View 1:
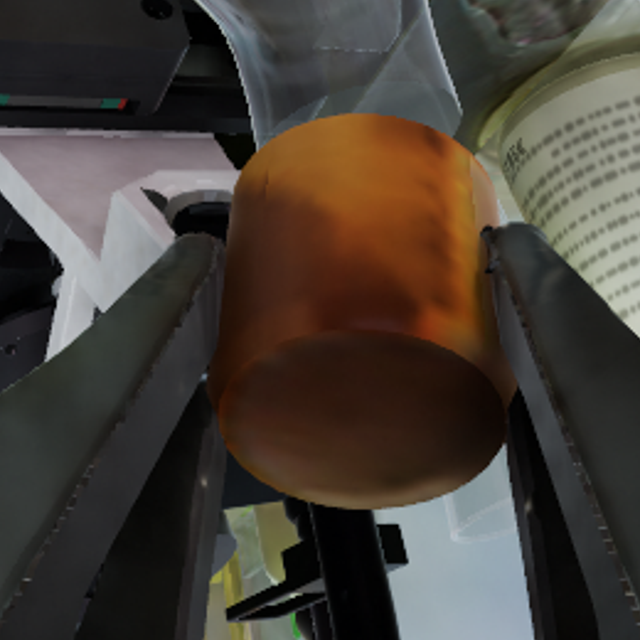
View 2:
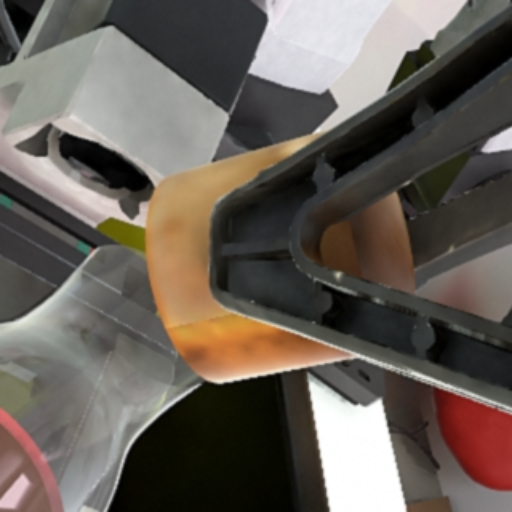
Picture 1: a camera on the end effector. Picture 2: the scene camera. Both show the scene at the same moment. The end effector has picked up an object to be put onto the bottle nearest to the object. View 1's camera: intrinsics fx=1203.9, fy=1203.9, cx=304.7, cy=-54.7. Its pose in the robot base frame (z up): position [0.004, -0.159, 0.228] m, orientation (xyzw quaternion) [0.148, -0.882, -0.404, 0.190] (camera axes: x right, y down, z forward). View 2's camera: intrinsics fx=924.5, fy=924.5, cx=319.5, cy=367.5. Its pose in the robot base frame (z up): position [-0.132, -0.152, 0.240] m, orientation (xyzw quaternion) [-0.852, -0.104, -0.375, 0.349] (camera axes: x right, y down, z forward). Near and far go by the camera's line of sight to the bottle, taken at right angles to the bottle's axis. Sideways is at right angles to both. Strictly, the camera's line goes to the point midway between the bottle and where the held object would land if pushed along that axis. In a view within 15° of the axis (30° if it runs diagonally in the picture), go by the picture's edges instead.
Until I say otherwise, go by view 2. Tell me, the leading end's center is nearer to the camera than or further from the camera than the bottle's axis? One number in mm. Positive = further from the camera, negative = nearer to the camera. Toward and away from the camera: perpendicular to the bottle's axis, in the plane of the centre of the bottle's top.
+2

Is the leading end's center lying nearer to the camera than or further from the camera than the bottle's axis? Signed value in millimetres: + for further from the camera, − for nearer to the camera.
+2

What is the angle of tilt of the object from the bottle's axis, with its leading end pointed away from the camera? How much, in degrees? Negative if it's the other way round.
-1.0

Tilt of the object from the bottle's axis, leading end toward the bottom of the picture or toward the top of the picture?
Up

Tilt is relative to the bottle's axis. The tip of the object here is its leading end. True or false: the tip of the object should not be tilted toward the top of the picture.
True
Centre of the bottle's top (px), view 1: (361, 139)
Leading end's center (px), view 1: (363, 215)
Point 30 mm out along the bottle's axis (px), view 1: (427, 375)
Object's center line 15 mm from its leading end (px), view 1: (363, 315)
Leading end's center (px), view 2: (204, 278)
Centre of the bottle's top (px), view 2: (152, 314)
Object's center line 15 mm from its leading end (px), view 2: (294, 257)
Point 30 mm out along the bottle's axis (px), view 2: (288, 196)
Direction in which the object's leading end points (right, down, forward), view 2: [-0.92, 0.17, 0.35]
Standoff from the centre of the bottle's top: 10 mm
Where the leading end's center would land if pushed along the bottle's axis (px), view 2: (162, 314)
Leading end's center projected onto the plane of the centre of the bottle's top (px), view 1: (344, 143)

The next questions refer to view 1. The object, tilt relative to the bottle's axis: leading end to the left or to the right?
Right

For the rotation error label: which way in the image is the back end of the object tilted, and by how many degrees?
Left, 11.1°
